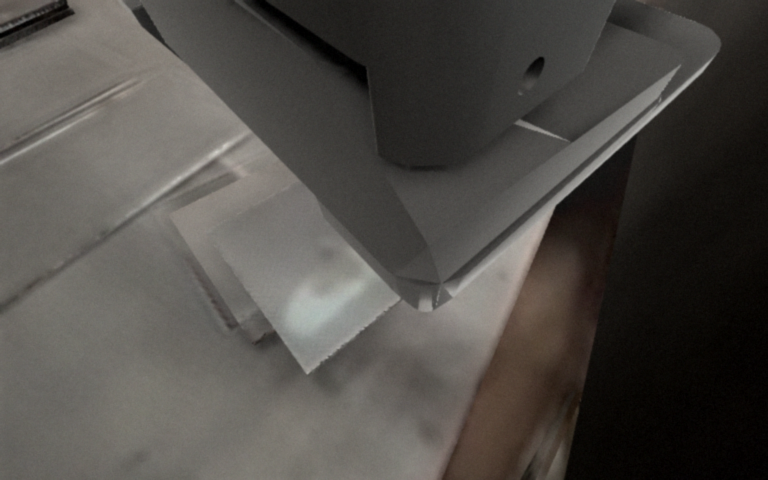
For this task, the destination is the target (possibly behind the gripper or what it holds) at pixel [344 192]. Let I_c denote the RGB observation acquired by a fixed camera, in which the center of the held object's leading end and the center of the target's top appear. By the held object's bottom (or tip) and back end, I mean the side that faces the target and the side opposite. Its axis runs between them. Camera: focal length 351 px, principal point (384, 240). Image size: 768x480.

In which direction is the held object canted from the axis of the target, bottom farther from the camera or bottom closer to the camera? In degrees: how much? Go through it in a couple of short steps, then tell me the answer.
Bottom at (389, 208)
10 mm back along its center line: (391, 190)
If it were straight, that would be at (392, 190)
The difference has a component of 0.2 px farther from the camera
At about 2.2 px/mm, that's 0.2 / 2.2 = 0.1 mm
Its back end leans asin(0.1 / 10) = 1° that way, so its bottom points closer to the camera
=> Closer, 1 degree
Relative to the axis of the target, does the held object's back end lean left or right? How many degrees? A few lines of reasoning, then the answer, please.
Bottom at (389, 208)
10 mm back along its center line: (391, 190)
If it were straight, that would be at (392, 190)
The difference has a component of 0.4 px left
At about 2.85 px/mm, that's 0.4 / 2.85 = 0.1 mm
Its back end leans asin(0.1 / 10) = 1° that way, so its bottom points right
=> Left, 1 degree
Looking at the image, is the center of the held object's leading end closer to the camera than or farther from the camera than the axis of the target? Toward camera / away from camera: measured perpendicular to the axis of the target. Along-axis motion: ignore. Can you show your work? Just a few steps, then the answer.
Bottom at (389, 208), target at (344, 192)
Gap along the axis ≈ 3.3 mm
Pushed straight on, it lands at (389, 213)
Its miss has a component of 19.3 px closer to the camera
Scale that way ≈ 2.03 px/mm
Offset = 19.3 / 2.03 = 9.5 mm
=> Closer
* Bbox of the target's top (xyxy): [166, 99, 496, 345]
